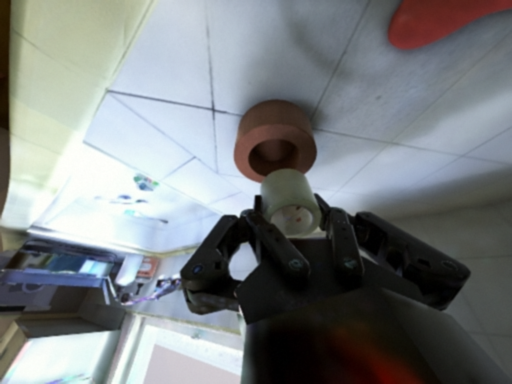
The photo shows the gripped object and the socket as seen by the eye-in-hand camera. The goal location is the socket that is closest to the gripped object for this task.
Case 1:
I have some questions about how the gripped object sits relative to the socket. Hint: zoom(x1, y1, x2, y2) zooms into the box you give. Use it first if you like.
zoom(200, 110, 350, 260)
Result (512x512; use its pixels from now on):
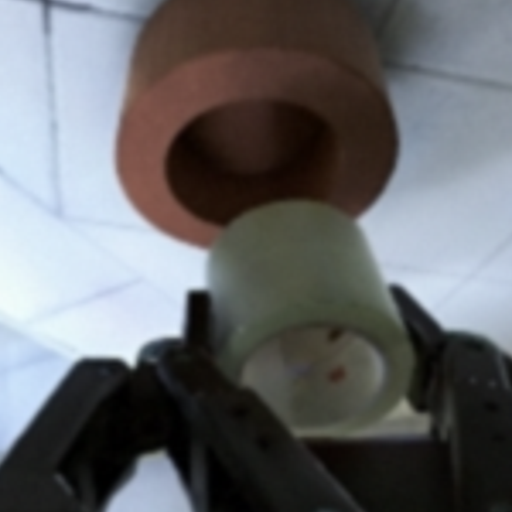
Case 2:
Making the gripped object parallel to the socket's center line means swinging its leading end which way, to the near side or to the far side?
near side
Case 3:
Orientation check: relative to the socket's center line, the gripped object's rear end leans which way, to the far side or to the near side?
near side
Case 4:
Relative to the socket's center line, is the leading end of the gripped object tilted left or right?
left
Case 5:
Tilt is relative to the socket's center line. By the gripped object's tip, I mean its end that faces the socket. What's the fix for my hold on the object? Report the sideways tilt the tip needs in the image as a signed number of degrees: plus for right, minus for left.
5°
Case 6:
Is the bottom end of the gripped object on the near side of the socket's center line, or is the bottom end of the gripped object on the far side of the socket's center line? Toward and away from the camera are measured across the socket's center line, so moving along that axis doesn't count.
far side
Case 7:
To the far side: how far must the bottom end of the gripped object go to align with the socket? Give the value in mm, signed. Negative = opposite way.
-27
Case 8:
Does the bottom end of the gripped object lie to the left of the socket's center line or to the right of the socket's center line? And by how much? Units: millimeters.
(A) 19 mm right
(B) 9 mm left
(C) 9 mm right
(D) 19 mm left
C
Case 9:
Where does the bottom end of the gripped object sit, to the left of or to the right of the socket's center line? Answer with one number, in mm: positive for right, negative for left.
9
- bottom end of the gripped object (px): (287, 273)
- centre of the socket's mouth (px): (253, 173)
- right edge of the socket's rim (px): (345, 165)
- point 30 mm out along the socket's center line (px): (255, 246)
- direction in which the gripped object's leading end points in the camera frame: [0.01, -0.62, 0.79]
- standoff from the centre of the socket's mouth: 21 mm
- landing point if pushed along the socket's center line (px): (283, 224)
